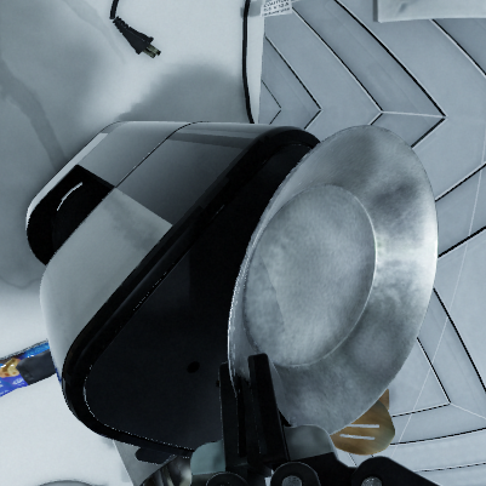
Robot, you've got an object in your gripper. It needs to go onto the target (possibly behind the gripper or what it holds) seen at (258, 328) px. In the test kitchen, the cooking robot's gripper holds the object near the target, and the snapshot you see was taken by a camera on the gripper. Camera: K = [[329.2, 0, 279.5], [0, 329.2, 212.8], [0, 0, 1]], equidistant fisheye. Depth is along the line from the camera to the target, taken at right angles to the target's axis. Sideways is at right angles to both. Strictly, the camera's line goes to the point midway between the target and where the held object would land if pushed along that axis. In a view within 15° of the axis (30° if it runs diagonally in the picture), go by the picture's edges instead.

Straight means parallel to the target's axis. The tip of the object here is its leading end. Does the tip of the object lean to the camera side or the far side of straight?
It leans to the far side, by 7°.

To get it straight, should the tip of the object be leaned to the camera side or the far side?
Lean it 7° to the camera side.

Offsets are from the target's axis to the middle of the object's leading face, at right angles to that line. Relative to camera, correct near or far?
Near

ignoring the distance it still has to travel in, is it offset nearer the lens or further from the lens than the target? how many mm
further from the lens, 2 mm

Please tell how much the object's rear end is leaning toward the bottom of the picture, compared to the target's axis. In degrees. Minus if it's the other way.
-5
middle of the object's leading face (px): [319, 279]
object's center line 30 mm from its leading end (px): [375, 294]
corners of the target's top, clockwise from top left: [299, 108], [368, 272], [232, 462], [41, 410]
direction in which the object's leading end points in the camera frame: [-0.67, -0.09, 0.73]
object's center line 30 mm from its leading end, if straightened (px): [375, 302]
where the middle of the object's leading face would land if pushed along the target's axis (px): [294, 268]
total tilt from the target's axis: 9°
